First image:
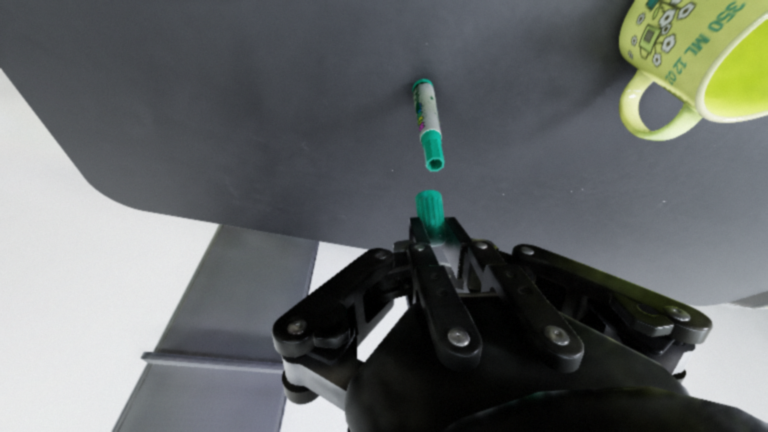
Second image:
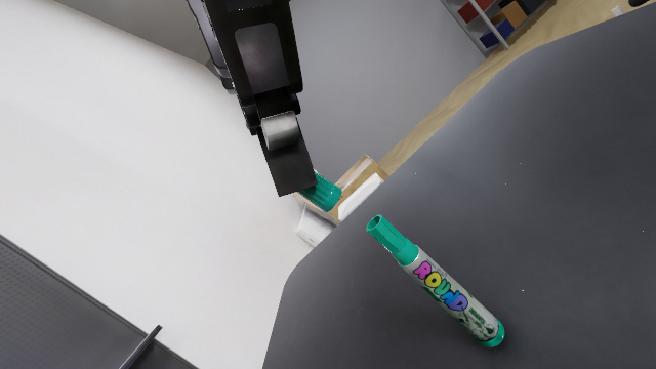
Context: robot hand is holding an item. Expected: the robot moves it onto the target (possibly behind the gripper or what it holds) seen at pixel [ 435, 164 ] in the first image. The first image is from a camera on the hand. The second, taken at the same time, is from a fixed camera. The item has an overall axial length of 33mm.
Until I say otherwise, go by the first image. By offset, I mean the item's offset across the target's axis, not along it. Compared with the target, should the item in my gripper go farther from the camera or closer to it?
It should go closer to the camera.
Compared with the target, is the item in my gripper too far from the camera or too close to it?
It's too far from the camera.
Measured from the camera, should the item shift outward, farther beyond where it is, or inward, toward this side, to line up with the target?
Inward
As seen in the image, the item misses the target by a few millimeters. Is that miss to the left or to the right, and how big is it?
To the left, 7.8 mm
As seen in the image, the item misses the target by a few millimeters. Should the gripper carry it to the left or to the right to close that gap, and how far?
To the right, 7.8 mm
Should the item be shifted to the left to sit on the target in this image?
No
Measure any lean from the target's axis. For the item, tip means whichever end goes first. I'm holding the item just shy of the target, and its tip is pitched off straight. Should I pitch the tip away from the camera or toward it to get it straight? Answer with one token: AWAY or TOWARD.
AWAY
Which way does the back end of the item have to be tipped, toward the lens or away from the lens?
Toward the lens
